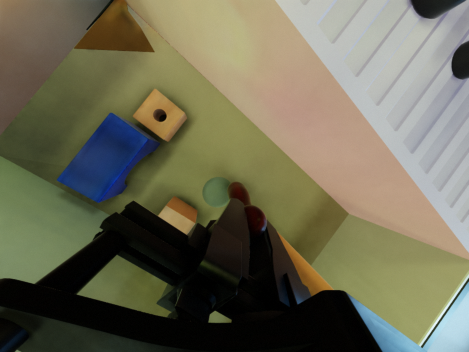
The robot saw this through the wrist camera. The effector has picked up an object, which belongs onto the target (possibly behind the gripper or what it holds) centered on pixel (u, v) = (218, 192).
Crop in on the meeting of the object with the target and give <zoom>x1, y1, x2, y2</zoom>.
<zoom>190, 130, 290, 230</zoom>
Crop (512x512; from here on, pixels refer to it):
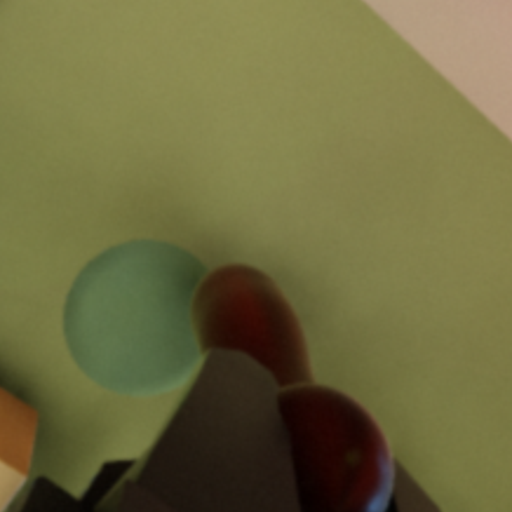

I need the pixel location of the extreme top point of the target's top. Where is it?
(144, 239)

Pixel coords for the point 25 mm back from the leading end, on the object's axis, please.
(255, 347)

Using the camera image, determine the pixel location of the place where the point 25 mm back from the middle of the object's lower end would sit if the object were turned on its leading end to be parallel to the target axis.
(265, 336)

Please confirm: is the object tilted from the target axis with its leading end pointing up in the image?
Yes

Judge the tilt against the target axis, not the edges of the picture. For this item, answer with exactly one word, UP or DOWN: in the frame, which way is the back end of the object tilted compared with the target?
DOWN

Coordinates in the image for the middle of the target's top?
(145, 319)

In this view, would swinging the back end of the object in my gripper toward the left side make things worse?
Yes

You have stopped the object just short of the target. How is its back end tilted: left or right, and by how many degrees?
Left, 4°

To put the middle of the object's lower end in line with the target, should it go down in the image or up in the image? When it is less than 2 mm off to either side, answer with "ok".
Down

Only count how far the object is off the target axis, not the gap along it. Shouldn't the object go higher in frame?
No

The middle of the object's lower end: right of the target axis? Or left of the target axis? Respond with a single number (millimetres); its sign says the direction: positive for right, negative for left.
17

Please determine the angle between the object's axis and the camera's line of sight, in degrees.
19

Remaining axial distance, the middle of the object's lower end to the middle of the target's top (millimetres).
Unclear from nearly end-on: about 4 to 20 mm. A look from the side would settle it.

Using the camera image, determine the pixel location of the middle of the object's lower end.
(233, 303)

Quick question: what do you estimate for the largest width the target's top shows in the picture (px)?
162

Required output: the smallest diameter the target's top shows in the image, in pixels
154

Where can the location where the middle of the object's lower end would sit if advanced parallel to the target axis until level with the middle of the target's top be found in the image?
(222, 291)

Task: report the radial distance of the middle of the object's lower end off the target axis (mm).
18
